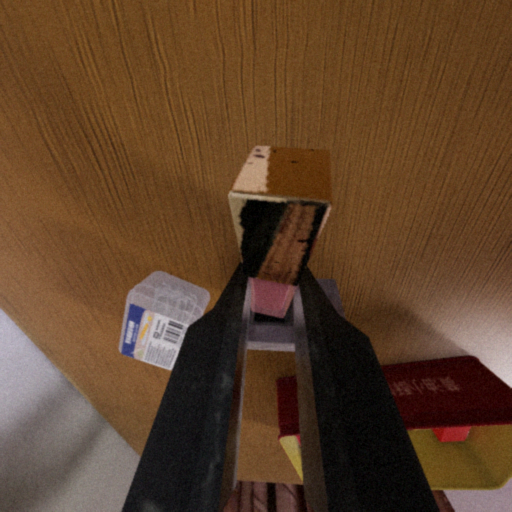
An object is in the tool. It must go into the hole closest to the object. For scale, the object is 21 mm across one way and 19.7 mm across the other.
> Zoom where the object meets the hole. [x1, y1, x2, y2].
[210, 180, 370, 340]
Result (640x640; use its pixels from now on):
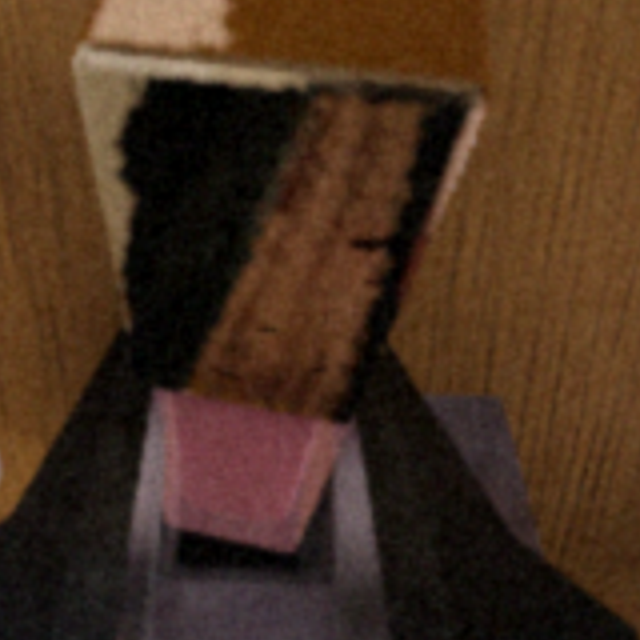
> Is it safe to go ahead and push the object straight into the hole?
No. Roll the object 10.4° counterclockwise, as seen from its tail end. Then push it straight in.
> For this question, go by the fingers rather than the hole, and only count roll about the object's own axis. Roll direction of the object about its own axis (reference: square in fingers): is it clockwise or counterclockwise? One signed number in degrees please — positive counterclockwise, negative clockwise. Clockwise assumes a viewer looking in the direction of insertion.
-9.7
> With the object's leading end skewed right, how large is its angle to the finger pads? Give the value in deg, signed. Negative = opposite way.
-0.2
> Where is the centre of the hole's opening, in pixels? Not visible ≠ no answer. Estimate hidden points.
(241, 488)
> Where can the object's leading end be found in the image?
(240, 473)
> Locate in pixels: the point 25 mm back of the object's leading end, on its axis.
(248, 404)
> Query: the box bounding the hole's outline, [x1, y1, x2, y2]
[164, 416, 321, 571]
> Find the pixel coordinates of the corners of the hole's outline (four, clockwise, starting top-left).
(173, 416), (310, 420), (321, 571), (164, 565)
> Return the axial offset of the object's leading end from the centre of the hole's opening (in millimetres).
6.5
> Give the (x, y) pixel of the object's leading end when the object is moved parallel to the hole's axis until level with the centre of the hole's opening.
(239, 488)
